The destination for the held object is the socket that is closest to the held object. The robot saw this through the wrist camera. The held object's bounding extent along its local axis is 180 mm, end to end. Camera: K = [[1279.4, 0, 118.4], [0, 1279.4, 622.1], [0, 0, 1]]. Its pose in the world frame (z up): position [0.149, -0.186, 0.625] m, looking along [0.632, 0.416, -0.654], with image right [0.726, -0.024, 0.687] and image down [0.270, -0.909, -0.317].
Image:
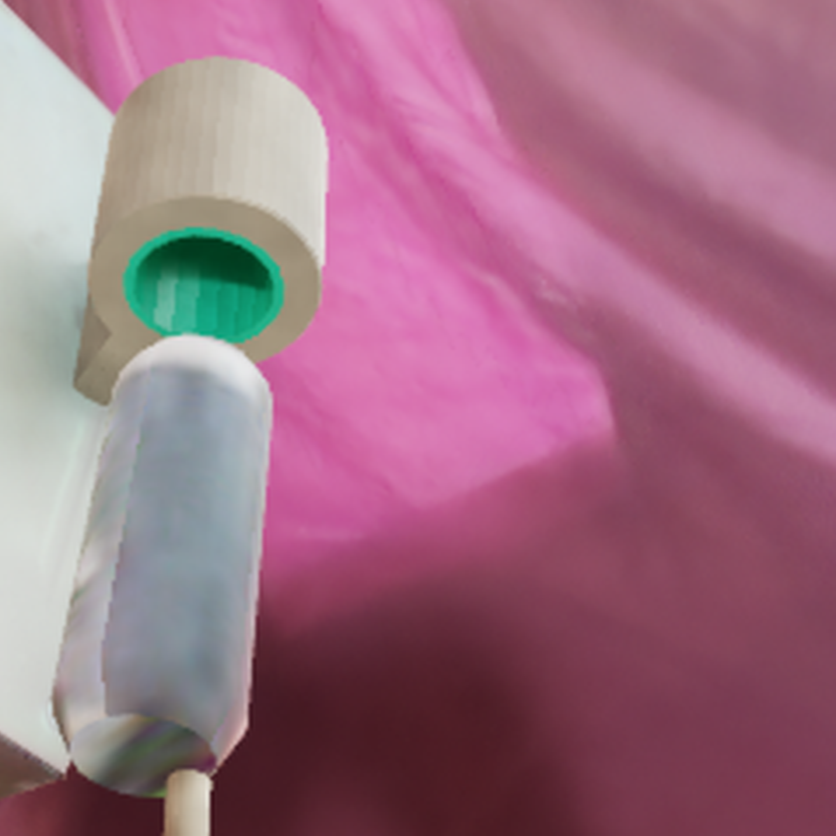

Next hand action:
Swing the held object's tail end 8° to the far side, pivoting on its leading end. Move the held object 15.3 mm to the far side. Then push it straight in.
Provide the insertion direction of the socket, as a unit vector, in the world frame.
[0.18, 0.98, 0.00]
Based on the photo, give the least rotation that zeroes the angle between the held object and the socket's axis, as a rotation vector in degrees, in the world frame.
[5, -1, 6]
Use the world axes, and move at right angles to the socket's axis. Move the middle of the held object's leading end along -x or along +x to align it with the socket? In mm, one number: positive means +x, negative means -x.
10.1
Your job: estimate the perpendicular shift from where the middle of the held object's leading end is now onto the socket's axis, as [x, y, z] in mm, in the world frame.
[10.1, -1.8, -11.3]
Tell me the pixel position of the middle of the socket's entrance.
(203, 290)
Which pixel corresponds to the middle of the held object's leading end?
(195, 382)
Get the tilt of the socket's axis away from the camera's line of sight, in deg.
44°
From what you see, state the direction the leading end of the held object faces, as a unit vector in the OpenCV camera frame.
[0.11, -0.77, 0.63]
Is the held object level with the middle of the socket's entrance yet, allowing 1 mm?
No
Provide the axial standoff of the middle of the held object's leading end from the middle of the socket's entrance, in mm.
34.0 mm
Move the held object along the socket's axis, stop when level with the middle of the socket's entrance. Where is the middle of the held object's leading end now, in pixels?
(211, 216)
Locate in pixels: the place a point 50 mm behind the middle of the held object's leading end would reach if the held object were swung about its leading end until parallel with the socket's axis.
(164, 695)
